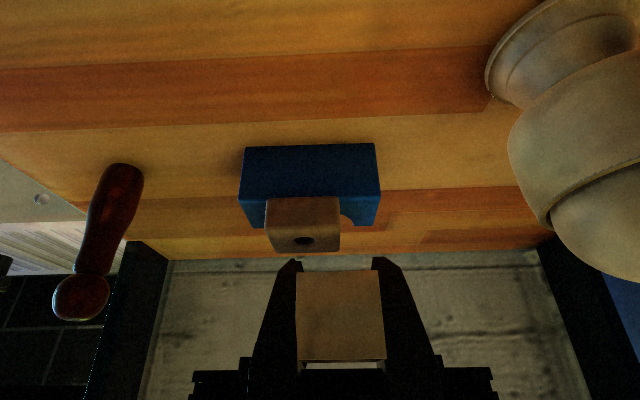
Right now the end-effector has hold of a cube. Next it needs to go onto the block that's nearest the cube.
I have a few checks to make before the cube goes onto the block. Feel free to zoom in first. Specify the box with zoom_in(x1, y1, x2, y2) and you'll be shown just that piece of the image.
zoom_in(240, 160, 470, 390)
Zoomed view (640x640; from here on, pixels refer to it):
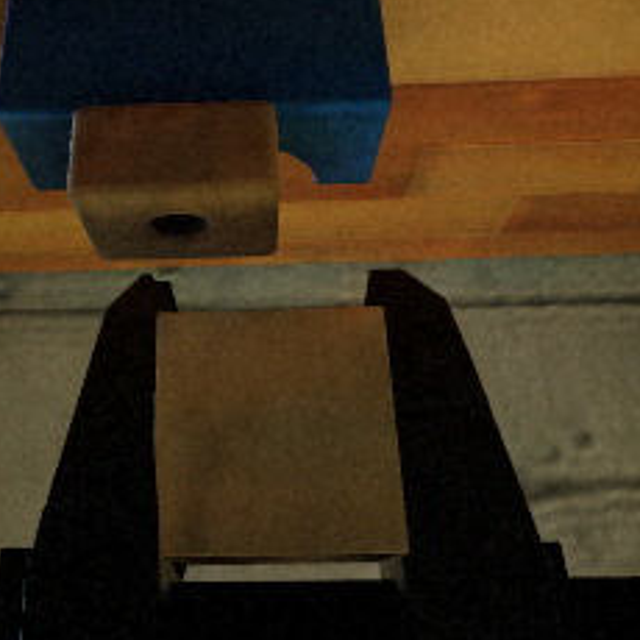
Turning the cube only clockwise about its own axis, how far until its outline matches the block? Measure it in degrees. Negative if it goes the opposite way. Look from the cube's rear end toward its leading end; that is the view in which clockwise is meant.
1.3
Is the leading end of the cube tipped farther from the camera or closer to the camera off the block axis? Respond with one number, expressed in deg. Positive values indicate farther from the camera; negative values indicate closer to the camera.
0.0
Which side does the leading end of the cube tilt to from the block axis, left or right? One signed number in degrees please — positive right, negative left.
0.3
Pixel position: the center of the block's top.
[180, 228]
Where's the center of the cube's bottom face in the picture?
[271, 337]
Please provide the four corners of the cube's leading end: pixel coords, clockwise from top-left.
[157, 312], [383, 305], [365, 358], [180, 363]
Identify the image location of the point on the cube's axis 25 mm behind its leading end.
[278, 529]
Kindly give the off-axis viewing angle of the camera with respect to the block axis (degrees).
68.2°
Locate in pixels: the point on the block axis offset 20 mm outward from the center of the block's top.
[179, 361]
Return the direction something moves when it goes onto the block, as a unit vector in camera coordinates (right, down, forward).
[-0.02, -0.87, 0.49]
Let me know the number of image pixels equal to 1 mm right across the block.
6.5
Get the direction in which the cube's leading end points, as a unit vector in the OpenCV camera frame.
[-0.01, -0.87, 0.49]
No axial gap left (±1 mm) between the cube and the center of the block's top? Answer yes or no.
no
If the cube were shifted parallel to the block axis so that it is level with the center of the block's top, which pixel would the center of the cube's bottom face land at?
[266, 230]
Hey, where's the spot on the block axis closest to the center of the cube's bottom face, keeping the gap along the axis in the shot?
[179, 336]
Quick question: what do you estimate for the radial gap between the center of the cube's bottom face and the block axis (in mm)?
13.3 mm
